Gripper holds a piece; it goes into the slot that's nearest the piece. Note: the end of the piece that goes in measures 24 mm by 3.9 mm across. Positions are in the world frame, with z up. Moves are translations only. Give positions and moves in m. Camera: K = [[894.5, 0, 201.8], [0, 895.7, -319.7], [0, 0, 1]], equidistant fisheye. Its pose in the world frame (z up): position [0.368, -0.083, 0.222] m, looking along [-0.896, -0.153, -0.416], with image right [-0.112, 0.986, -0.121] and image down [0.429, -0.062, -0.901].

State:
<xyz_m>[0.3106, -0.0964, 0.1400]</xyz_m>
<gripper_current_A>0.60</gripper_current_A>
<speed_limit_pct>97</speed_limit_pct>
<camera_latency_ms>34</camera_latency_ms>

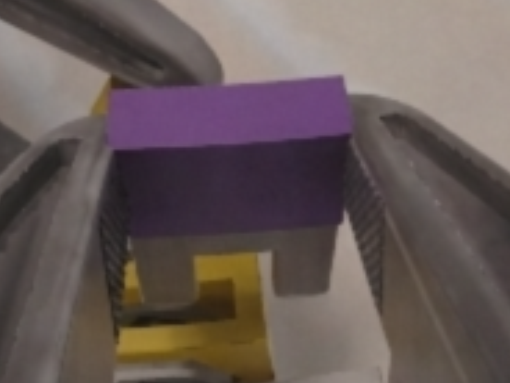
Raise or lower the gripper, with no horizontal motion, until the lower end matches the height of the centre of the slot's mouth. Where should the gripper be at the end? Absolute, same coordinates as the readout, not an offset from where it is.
[0.3106, -0.0964, 0.1375]
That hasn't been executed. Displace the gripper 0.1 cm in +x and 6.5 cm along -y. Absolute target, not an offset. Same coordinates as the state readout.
[0.3116, -0.1614, 0.1400]
